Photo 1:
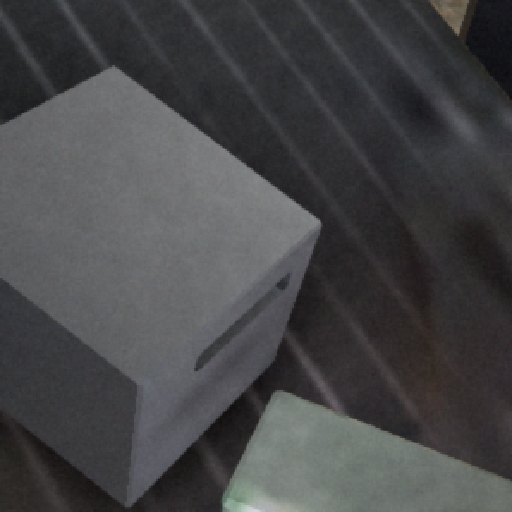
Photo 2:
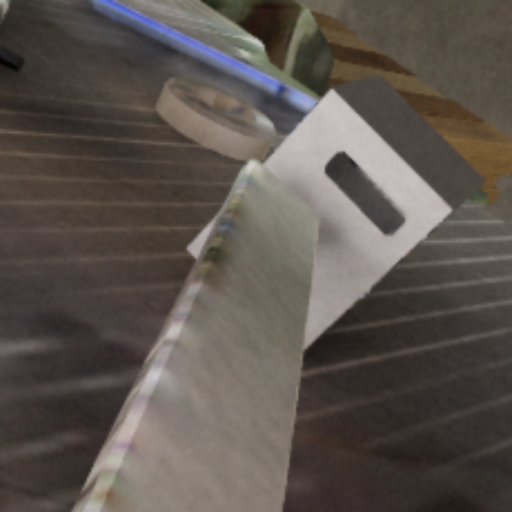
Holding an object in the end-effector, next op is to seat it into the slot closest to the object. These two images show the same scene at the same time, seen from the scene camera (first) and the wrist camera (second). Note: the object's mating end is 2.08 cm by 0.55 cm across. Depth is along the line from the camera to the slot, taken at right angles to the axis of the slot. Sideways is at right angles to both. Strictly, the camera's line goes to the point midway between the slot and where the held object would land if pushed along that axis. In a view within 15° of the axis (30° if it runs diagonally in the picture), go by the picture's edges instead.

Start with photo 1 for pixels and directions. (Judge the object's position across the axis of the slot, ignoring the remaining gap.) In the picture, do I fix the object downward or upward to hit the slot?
Fix it upward in the picture.
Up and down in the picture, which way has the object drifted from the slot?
Down
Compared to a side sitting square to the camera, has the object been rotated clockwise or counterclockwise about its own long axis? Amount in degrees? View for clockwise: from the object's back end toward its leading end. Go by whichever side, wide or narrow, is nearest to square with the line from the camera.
clockwise, 23°
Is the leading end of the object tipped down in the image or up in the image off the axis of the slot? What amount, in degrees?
down, 15°
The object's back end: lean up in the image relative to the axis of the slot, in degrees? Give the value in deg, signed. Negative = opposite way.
15
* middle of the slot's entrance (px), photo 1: (245, 319)
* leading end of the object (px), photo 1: (245, 444)
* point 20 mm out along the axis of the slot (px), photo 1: (341, 393)
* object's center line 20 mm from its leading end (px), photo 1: (360, 489)
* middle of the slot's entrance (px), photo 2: (364, 193)
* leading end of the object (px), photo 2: (281, 194)
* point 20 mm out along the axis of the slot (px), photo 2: (341, 208)
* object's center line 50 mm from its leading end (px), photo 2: (262, 261)
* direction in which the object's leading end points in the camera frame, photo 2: [0.18, -0.39, 0.90]
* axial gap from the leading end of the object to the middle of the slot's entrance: 12.6 mm
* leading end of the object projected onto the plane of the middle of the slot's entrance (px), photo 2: (298, 186)
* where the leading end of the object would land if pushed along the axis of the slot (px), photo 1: (184, 397)
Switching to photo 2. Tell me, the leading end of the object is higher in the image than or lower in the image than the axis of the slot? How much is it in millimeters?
higher, 8.5 mm
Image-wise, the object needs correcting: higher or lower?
Lower
